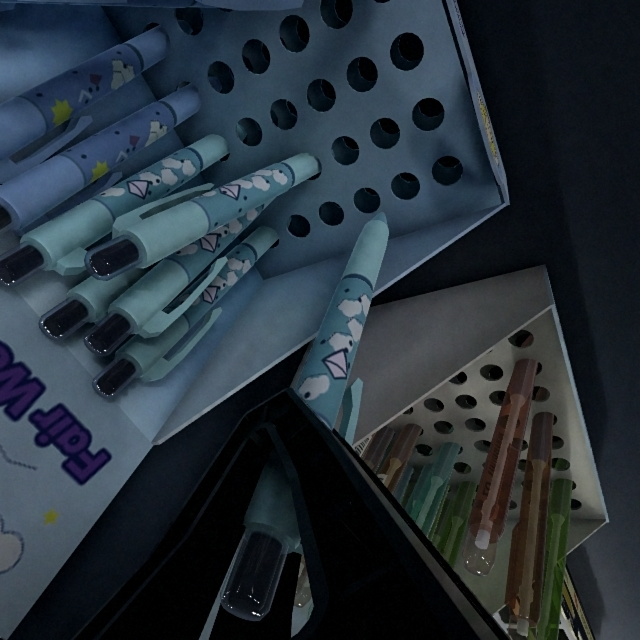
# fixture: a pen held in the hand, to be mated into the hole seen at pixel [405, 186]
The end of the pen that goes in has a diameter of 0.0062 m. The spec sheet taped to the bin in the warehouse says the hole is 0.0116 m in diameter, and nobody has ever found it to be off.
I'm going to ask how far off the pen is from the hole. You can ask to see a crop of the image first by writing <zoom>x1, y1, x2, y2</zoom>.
<zoom>330, 130, 460, 260</zoom>
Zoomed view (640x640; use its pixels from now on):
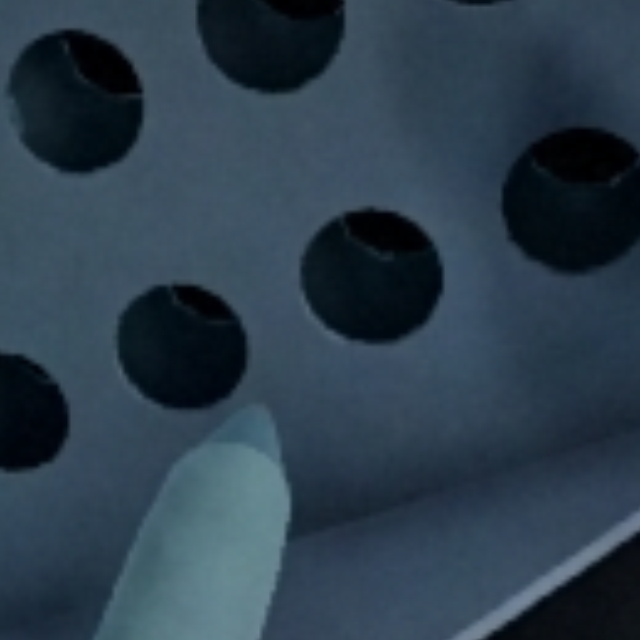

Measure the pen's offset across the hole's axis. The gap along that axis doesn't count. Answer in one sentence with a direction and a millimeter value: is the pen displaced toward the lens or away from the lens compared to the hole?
It is displaced 5.7 mm away from the lens.

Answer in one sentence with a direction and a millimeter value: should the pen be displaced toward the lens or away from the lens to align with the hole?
It should be displaced 5.7 mm toward the lens.

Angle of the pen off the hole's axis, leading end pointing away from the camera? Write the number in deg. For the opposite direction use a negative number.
-1

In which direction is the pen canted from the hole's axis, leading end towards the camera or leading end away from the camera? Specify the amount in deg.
1 deg towards

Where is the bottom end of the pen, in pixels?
(256, 416)

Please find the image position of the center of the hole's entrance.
(370, 279)

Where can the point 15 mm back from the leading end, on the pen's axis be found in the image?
(224, 508)

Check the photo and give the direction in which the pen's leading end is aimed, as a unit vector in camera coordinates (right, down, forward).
[0.26, -0.61, 0.75]

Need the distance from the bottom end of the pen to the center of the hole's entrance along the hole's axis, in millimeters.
18.3

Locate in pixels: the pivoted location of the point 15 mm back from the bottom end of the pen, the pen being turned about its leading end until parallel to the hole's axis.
(224, 503)

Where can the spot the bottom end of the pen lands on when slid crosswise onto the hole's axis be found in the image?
(342, 370)

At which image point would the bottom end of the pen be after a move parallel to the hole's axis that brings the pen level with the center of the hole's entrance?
(290, 324)
